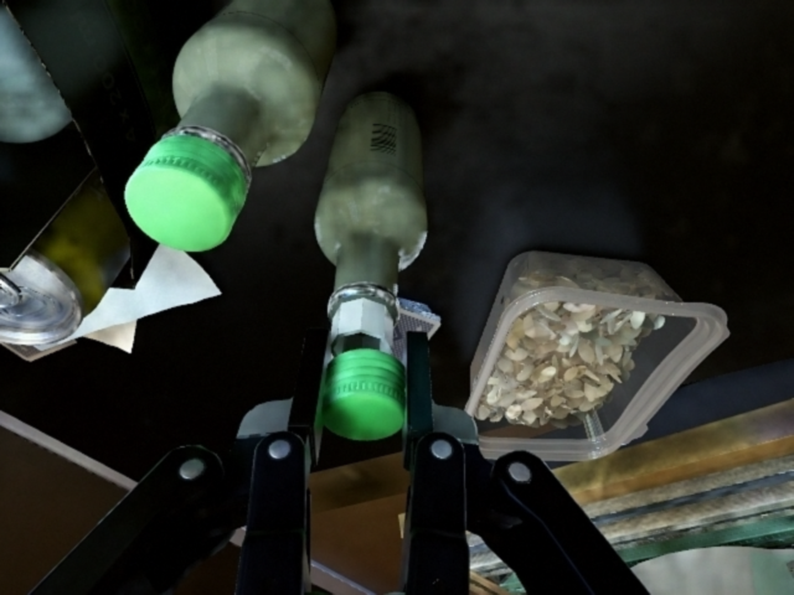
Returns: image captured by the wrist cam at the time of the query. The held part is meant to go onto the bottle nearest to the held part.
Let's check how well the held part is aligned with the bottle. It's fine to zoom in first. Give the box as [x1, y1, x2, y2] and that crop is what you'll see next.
[300, 300, 450, 450]
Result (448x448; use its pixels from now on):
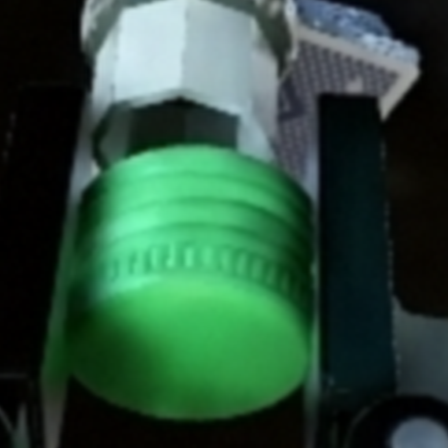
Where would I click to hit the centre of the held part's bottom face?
(197, 215)
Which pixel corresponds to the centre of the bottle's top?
(179, 151)
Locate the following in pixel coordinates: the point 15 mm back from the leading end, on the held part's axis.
(191, 339)
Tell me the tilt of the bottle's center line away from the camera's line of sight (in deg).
50°
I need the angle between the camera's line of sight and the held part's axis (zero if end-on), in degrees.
53°
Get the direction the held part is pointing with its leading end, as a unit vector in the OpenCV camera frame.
[-0.01, -0.69, 0.72]
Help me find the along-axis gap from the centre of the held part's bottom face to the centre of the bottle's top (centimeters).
0.84 cm
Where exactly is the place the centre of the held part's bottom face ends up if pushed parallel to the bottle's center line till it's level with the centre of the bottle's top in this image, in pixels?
(201, 153)
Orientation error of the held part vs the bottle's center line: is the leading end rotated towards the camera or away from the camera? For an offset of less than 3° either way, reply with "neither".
neither
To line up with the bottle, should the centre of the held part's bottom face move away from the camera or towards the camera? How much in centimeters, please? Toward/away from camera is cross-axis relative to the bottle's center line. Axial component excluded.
Towards, 0.01 cm
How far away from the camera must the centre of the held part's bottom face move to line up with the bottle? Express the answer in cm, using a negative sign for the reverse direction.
-0.01
